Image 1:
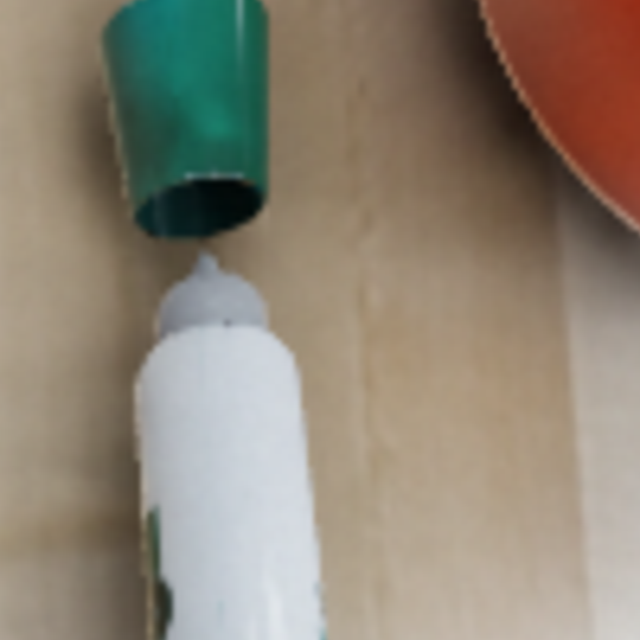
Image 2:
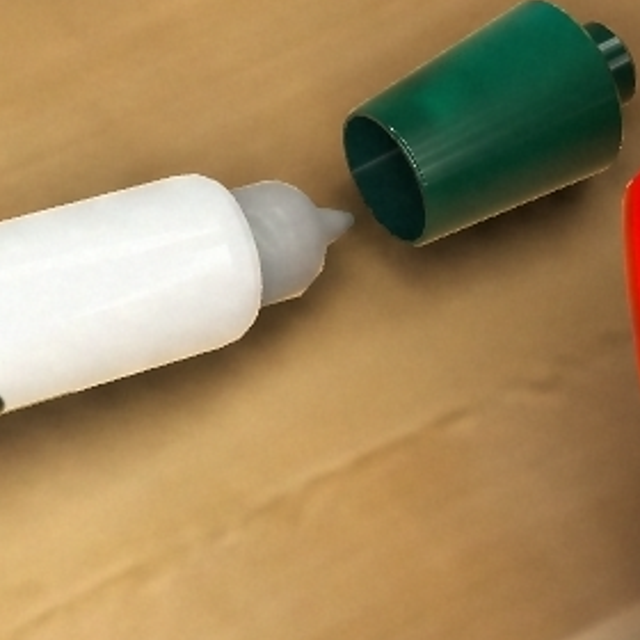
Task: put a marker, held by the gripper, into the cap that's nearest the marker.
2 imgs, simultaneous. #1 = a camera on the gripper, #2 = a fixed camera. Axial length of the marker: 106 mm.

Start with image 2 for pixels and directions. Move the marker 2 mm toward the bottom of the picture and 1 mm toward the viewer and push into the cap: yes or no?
No. That move goes the wrong way. Tilt the marker's tail end 10.4° toward the bottom of the picture and 8.3° away from the viewer, pivoting on its leading end. Move the marker 2 mm toward the top of the picture and 1 mm toward the viewer. Then push it straight in.
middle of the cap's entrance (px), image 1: (199, 209)
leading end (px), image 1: (205, 256)
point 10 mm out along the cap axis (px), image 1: (206, 292)
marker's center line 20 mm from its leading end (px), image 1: (217, 405)
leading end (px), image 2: (350, 218)
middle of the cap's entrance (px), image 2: (384, 179)
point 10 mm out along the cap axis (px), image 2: (300, 222)
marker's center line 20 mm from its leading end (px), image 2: (176, 268)
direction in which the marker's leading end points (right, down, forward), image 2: [0.91, -0.28, 0.31]
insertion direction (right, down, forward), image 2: [0.87, -0.46, 0.17]
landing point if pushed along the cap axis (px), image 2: (388, 199)
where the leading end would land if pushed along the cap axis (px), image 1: (201, 219)
